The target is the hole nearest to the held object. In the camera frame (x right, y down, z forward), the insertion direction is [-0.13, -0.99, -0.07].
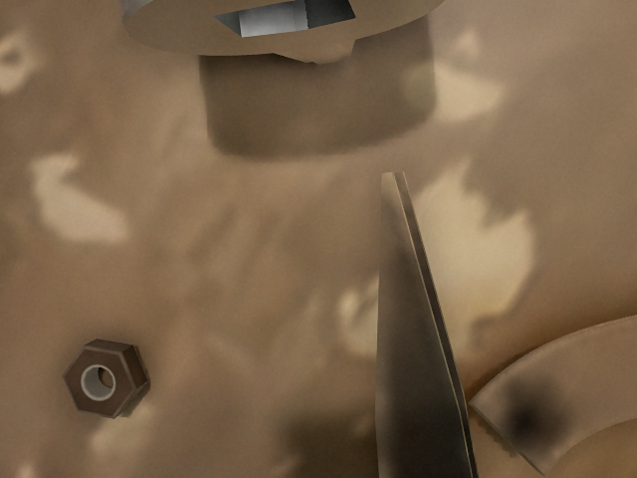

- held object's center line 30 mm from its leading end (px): x=424, y=429
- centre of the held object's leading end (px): x=393, y=171
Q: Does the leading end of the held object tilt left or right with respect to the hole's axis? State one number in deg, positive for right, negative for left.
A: 0
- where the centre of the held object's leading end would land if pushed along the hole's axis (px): x=373, y=5
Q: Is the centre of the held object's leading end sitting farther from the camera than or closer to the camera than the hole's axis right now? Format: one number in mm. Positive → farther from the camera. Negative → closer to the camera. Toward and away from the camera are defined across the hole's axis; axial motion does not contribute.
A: -0.1
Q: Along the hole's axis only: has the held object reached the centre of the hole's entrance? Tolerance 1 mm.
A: no
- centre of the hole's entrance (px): x=289, y=18
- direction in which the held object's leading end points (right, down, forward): [-0.13, -0.99, -0.09]
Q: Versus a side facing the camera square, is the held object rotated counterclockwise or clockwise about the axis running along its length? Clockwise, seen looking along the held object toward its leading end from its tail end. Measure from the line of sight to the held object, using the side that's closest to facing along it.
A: counterclockwise
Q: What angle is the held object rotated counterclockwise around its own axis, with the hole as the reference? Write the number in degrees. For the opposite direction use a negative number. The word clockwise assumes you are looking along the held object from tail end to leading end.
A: 7
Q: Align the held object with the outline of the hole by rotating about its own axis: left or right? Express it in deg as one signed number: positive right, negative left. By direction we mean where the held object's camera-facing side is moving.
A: 7
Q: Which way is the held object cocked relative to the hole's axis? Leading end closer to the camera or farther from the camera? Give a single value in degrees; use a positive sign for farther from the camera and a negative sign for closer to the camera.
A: -1
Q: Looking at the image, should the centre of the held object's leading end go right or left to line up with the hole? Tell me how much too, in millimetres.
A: left, 9.3 mm
